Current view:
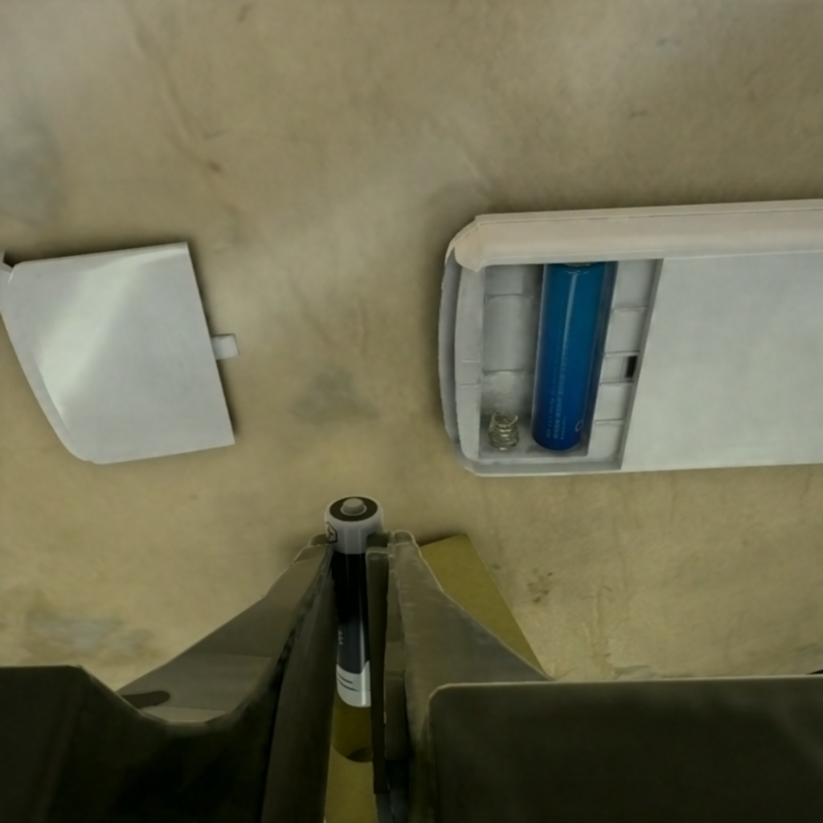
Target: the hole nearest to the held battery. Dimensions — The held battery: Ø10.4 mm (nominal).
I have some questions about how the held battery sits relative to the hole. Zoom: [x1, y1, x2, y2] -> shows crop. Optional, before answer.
[210, 543, 490, 823]
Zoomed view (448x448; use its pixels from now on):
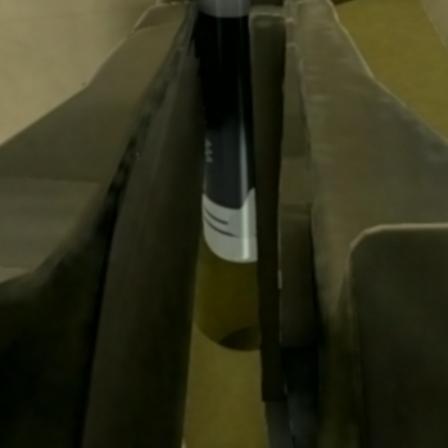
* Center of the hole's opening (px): (248, 289)
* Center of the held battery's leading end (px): (246, 234)
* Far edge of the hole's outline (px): (244, 232)
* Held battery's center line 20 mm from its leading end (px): (238, 105)
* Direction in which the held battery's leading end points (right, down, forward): [0.02, 0.91, 0.41]
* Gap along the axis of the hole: 5.2 mm
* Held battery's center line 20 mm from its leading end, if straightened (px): (239, 144)
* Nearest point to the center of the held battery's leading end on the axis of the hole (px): (247, 268)
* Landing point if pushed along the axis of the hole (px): (247, 255)
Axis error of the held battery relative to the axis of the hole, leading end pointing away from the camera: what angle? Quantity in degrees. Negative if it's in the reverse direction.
-17
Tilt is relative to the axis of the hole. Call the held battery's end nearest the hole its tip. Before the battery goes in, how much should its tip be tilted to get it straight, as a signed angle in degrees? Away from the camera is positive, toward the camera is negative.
+17°
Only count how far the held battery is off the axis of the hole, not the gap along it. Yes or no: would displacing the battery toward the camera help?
Yes
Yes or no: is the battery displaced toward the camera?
No
